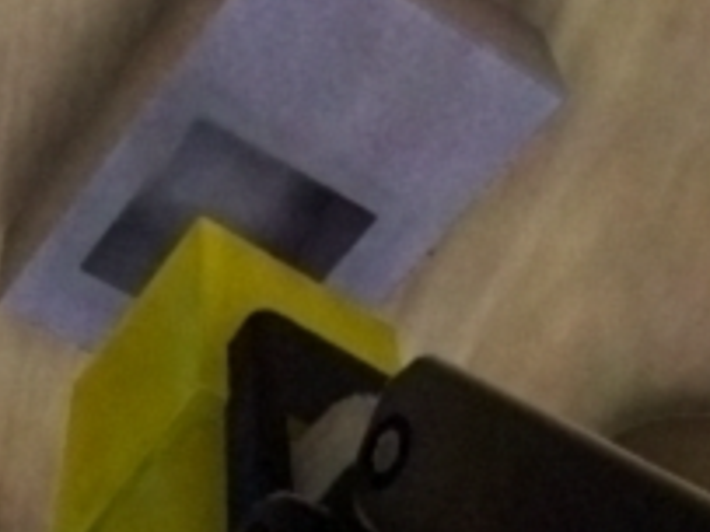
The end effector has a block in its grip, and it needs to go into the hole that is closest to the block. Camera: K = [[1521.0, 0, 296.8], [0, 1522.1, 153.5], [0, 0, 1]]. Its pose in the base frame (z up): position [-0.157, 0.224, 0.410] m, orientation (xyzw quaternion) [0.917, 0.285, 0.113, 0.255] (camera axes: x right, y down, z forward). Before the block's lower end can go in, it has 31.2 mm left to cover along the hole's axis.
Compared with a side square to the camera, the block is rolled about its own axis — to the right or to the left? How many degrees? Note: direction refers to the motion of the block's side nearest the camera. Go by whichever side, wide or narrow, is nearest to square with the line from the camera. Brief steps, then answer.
Across its leading end, its midline runs from [133, 303] to [329, 413]
Square to the camera, that would run from [115, 364] to [351, 354]
So it's rolled about 36° to the right
So: 36 deg right

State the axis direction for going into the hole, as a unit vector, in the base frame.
[0.00, 0.00, -1.00]

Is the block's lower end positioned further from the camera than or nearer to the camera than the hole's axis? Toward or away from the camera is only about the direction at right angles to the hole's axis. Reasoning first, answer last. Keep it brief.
Leading end at [233, 359], hole at [227, 242]
Gap along the axis ≈ 31.2 mm
Pushed straight in, it lands at [227, 223]
Its miss has a component of 18.6 px nearer to the camera
Scale that way ≈ 5.48 px/mm
Offset = 18.6 / 5.48 = 3.4 mm
So: nearer

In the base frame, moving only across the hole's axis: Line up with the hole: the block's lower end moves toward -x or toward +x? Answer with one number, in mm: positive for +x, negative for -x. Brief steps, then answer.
Move to the right ≈ -0.1 mm, along [0.81, 0.59, 0.00]
Move further from the camera ≈ 3.4 mm, along [0.59, -0.81, 0.00]
x: -0.1 × 0.81 + 3.4 × 0.59 = 1.9 mm
So: 1.9

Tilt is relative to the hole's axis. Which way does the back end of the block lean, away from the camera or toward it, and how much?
Toward the camera, 7 degrees.

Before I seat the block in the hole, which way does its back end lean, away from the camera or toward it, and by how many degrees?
Toward the camera, by 7 degrees.

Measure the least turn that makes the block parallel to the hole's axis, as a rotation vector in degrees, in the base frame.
[6, 4, 0]

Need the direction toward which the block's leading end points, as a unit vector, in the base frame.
[0.08, -0.10, -0.99]

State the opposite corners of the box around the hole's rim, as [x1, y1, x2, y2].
[77, 112, 379, 359]

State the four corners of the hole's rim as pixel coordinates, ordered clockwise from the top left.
[197, 112], [379, 216], [254, 359], [77, 268]

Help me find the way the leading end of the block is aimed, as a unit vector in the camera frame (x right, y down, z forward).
[-0.06, -0.43, 0.90]

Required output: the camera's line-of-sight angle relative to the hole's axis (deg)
36

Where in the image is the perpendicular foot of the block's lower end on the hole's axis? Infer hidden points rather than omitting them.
[233, 379]
